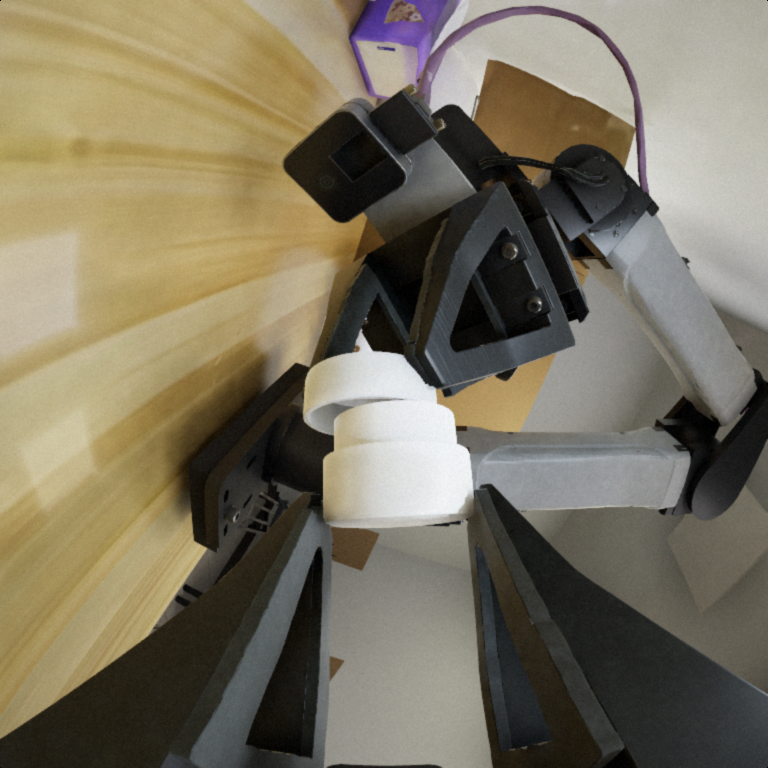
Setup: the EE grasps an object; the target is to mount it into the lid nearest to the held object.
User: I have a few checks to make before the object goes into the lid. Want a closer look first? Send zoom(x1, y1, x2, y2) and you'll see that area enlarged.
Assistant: zoom(240, 290, 550, 600)
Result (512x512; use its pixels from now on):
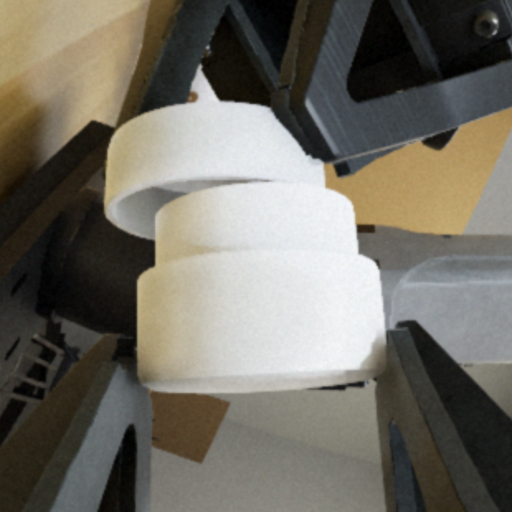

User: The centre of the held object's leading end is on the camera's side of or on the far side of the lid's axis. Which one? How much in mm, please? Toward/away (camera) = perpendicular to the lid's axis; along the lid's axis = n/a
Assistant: Camera's side, 3.0 mm

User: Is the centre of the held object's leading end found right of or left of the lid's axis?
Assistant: Right

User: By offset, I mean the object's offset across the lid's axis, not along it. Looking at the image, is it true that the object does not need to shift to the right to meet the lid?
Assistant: Yes

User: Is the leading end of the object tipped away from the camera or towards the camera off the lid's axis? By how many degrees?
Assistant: Away, 1 deg
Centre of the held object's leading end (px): [254, 219]
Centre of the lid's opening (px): [215, 216]
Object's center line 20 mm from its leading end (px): [262, 356]
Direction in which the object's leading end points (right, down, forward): [-0.05, -0.91, 0.41]
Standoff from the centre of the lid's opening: 1.5 mm
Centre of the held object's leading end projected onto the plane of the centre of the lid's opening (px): [254, 209]
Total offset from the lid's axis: 6.5 mm
